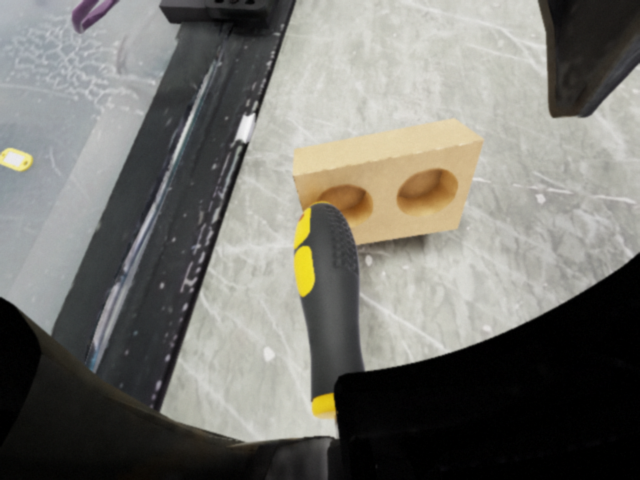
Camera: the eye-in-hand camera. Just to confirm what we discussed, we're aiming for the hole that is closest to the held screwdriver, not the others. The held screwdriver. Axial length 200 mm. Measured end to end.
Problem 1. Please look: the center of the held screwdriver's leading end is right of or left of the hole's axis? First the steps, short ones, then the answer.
Leading end at (321, 211), hole at (344, 208)
Gap along the axis ≈ 3.0 mm
Pushed straight in, it lands at (320, 208)
Its miss has a component of 23.0 px left
Scale that way ≈ 1.62 px/mm
Offset = 23.0 / 1.62 = 14.2 mm
So: Left
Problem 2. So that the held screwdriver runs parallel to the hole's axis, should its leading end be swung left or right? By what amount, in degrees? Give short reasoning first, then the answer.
Leading end at (321, 211)
50 mm back along its center line: (328, 279)
If it were straight, that would be at (326, 277)
The difference has a component of 0.7 px right
At about 2.17 px/mm, that's 0.7 / 2.17 = 0.3 mm
Its back end leans asin(0.3 / 50) = 0° that way
So: 0 degrees
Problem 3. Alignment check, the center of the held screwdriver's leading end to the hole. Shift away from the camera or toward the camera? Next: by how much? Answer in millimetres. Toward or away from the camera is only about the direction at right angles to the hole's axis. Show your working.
Leading end at (321, 211), hole at (344, 208)
Gap along the axis ≈ 3.0 mm
Pushed straight in, it lands at (320, 208)
Its miss has a component of 3.2 px toward the camera
Scale that way ≈ 1.31 px/mm
Offset = 3.2 / 1.31 = 2.4 mm
So: 2.4 mm away
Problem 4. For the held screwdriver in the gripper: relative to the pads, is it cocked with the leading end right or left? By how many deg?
0 degrees
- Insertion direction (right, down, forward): [-0.05, -0.69, 0.72]
